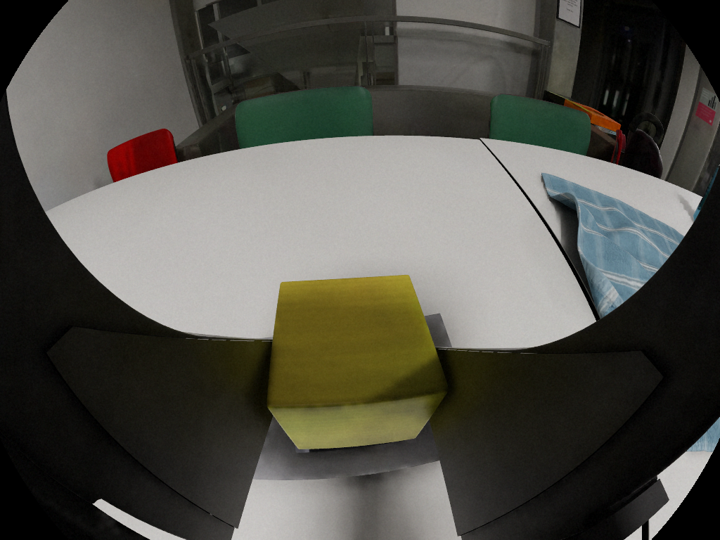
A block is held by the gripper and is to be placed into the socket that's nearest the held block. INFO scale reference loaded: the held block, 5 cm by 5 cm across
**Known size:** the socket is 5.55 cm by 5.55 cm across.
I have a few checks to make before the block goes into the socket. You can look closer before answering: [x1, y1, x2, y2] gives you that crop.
[230, 300, 450, 520]
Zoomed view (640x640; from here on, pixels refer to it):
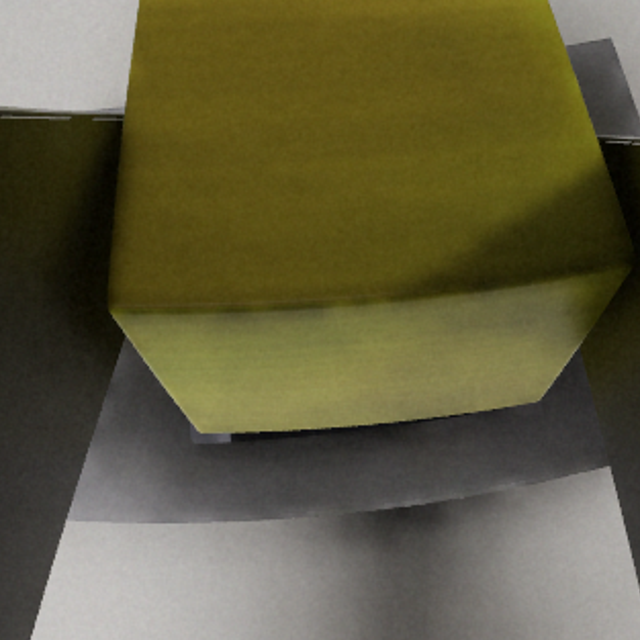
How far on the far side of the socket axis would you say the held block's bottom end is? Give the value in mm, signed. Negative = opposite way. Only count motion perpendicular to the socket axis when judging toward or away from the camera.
-4.0
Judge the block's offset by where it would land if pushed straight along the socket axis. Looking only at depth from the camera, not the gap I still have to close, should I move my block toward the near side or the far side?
Toward the far side.
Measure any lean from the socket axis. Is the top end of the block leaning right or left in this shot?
Right.
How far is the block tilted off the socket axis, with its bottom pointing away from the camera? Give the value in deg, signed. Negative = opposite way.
-6
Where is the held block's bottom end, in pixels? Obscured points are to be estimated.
[354, 275]
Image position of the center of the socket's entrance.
[342, 272]
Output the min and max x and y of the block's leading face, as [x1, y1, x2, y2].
[197, 135, 541, 434]
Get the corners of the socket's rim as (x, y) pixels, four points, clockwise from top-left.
[180, 148], [473, 109], [537, 400], [191, 444]
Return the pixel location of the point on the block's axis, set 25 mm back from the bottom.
[353, 199]
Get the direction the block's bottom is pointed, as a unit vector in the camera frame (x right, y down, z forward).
[-0.02, 0.77, 0.64]
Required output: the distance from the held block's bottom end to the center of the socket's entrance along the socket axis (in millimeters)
8.9 mm
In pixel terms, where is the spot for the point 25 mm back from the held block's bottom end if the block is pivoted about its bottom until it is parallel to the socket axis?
[338, 222]
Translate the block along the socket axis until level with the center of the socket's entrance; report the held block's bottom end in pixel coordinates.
[358, 290]
